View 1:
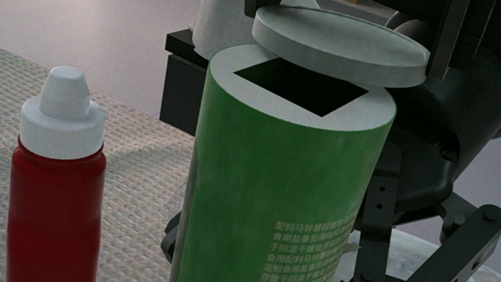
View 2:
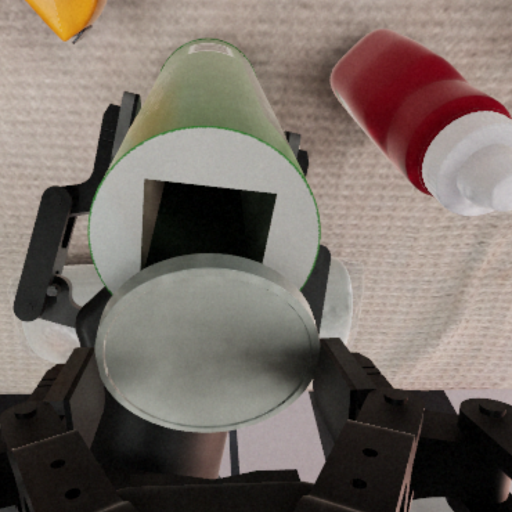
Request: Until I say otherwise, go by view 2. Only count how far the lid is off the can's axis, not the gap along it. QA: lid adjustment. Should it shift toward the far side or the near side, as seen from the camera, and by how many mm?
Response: Near side, 33.9 mm

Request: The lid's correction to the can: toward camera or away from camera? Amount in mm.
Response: Toward camera, 33.9 mm.

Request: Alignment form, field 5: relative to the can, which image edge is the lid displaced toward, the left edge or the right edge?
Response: Right edge

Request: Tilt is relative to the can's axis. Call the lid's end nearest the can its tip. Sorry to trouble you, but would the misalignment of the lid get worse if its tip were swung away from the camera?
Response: No

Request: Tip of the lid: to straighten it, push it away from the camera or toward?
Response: Away
